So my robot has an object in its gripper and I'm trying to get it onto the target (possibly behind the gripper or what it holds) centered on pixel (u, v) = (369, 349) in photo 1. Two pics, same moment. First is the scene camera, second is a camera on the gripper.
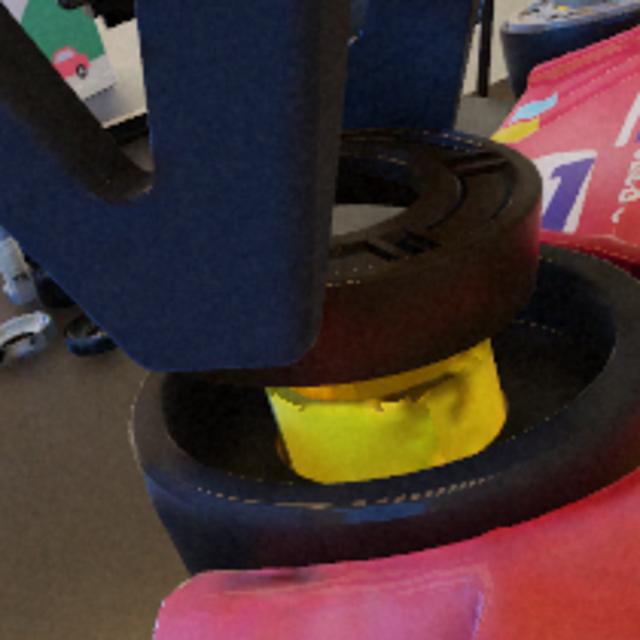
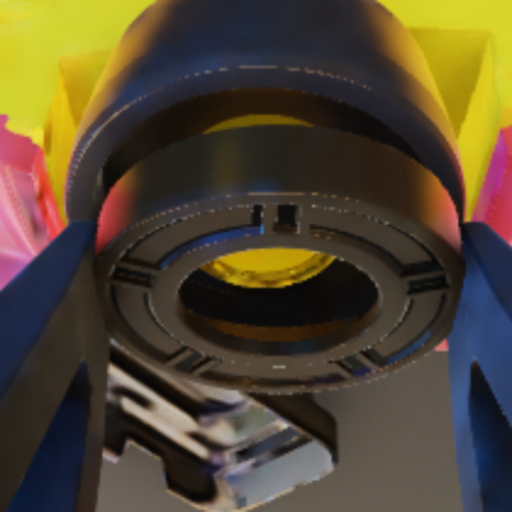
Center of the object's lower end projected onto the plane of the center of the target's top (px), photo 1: [326, 339]
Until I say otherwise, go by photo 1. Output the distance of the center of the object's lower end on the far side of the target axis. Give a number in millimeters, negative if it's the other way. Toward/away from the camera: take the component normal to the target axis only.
4.1
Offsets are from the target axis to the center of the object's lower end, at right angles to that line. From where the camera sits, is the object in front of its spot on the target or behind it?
behind
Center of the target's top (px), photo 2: [260, 231]
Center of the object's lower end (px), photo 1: [308, 277]
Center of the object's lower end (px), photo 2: [278, 242]
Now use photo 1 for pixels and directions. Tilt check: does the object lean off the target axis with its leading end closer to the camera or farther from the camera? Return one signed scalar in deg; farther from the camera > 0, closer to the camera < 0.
3
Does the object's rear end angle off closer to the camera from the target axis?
Yes
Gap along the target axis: 6.8 mm
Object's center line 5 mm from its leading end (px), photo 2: [278, 280]
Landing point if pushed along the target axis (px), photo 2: [279, 200]
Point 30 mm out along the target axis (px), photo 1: [278, 22]
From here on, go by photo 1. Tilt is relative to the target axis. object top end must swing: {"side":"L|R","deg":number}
{"side":"L","deg":9}
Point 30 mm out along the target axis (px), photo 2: [251, 445]
